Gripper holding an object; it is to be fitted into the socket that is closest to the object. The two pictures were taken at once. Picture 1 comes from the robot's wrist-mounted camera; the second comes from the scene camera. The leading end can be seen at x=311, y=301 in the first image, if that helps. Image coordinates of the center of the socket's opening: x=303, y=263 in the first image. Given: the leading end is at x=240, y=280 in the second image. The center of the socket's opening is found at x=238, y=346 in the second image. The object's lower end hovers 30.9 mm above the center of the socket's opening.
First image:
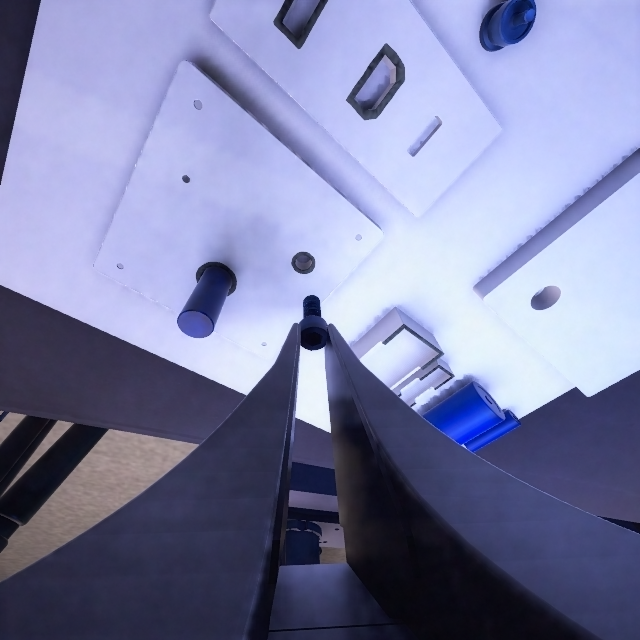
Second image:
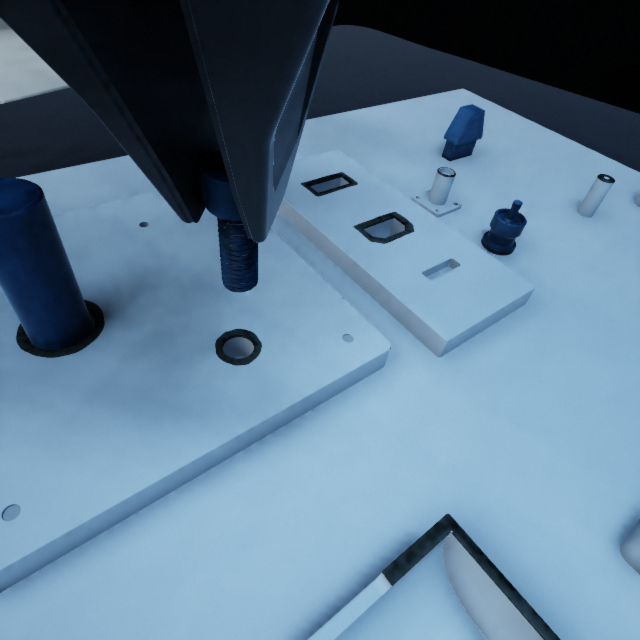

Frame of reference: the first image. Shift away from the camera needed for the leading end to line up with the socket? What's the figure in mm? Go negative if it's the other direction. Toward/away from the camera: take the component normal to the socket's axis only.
-5.7
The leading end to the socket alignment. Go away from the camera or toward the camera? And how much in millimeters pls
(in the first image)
toward, 5.7 mm
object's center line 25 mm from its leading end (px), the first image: x=313, y=334
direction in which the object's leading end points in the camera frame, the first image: [-0.05, -0.59, 0.81]
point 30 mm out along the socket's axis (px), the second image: x=235, y=264
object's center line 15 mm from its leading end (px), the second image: x=238, y=224
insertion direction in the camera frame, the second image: [-0.11, 0.69, 0.72]
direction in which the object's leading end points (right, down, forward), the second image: [-0.10, 0.68, 0.73]
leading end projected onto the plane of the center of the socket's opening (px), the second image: x=242, y=364
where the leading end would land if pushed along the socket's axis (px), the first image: x=309, y=272
